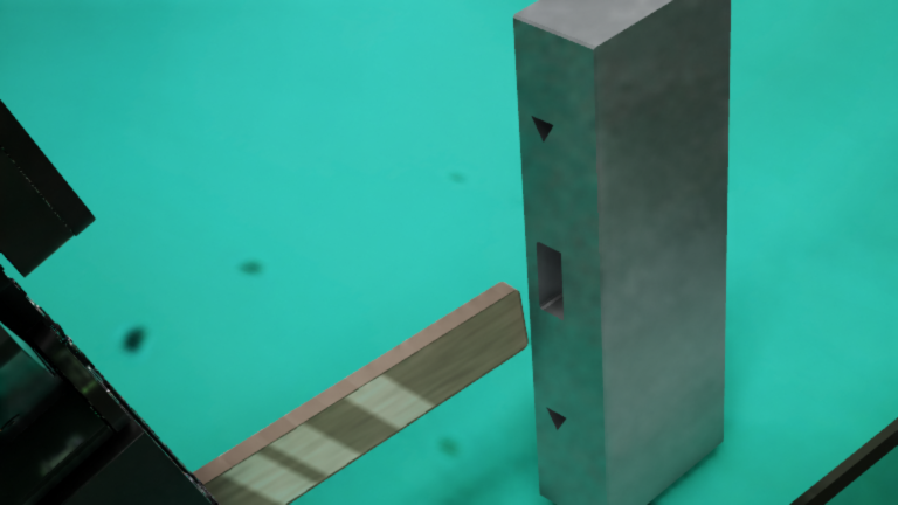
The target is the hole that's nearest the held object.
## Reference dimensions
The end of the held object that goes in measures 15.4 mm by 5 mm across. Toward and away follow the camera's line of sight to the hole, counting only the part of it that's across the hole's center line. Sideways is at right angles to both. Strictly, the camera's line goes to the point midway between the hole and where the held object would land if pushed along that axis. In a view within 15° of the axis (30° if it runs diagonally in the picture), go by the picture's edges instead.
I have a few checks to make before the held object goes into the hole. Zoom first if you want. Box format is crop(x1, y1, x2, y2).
crop(320, 135, 690, 505)
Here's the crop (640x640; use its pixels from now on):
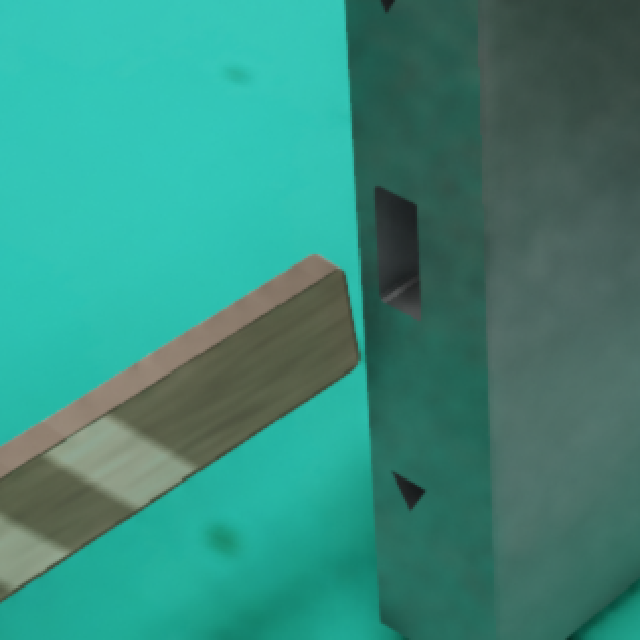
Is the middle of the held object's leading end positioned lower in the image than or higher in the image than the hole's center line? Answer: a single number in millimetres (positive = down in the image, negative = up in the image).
1.3
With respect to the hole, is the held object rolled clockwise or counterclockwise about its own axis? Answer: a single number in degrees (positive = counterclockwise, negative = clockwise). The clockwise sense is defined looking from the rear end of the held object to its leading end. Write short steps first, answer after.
Across its leading end, its midline runs from (330, 255) to (351, 354)
Matched to the hole, that would run from (333, 257) to (348, 352)
So it's rolled about 4° counterclockwise
Answer: 4
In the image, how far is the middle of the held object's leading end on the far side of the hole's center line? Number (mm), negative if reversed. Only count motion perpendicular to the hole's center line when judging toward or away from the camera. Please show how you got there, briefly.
Leading end at (341, 305), hole at (397, 253)
Gap along the axis ≈ 5.3 mm
Pushed straight in, it lands at (371, 284)
Its miss has a component of 39.8 px away from the camera
Scale that way ≈ 4.94 px/mm
Offset = 39.8 / 4.94 = 8.1 mm
Answer: 8.1
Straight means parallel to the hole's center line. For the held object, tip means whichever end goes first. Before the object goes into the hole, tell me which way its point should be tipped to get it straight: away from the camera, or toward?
Away
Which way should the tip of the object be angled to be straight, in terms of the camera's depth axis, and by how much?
Away from the camera, 9°
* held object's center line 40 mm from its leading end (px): (69, 478)
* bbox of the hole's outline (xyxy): [373, 183, 422, 322]
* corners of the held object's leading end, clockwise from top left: (317, 247), (344, 264), (364, 363), (338, 346)
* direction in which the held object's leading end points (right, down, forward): [0.78, -0.47, 0.41]
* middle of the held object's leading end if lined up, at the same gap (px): (367, 274)
